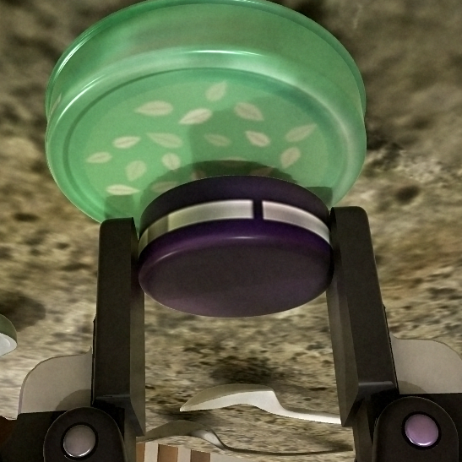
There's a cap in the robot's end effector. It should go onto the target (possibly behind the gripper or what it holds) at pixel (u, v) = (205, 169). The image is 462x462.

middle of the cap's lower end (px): [234, 225]
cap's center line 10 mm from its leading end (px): [235, 268]
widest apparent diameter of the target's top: 322 px
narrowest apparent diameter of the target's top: 198 px
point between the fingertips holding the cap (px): [233, 234]
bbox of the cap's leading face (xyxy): [139, 173, 329, 265]
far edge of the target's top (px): [209, 247]
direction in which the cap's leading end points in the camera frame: [-0.01, -0.90, 0.43]
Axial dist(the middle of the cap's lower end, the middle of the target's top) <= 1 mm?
no
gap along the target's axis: 12.8 mm
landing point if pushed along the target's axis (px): [232, 175]
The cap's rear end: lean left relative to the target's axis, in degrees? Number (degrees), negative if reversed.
0
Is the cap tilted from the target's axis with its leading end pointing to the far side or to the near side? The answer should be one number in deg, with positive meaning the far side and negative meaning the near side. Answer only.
-3
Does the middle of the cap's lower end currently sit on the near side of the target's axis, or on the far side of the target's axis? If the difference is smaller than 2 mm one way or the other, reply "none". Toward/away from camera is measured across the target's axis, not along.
far side
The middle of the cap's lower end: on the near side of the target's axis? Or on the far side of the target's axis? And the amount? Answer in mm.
2.5 mm to the far side
